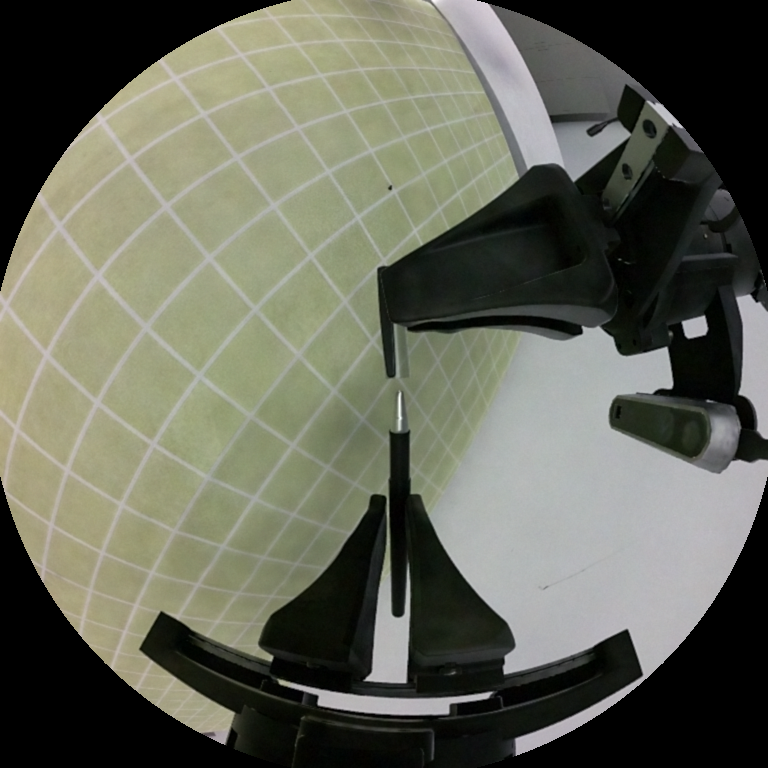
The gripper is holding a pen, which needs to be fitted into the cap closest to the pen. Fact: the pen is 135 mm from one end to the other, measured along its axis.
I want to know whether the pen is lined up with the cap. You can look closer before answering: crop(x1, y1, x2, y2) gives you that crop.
crop(350, 360, 460, 470)
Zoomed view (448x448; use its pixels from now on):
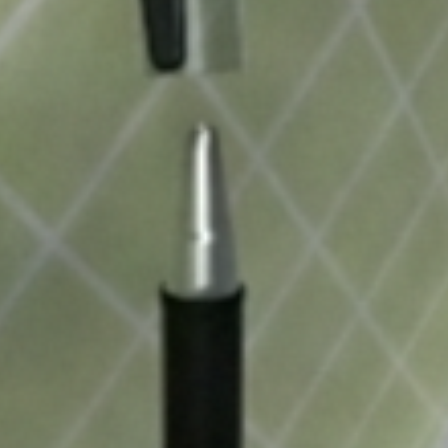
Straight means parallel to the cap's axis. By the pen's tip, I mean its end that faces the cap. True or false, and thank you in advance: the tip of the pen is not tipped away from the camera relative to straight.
True
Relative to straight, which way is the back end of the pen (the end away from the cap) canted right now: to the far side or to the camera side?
Far side
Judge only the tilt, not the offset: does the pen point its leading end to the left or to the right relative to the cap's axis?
Right
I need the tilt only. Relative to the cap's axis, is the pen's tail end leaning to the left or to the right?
Left
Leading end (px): x=200, y=126
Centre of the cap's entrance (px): x=194, y=74
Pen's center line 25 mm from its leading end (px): x=202, y=380
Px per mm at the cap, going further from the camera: 0.4
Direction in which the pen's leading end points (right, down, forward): [-0.02, -0.99, -0.14]
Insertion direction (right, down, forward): [-0.08, -1.00, 0.02]
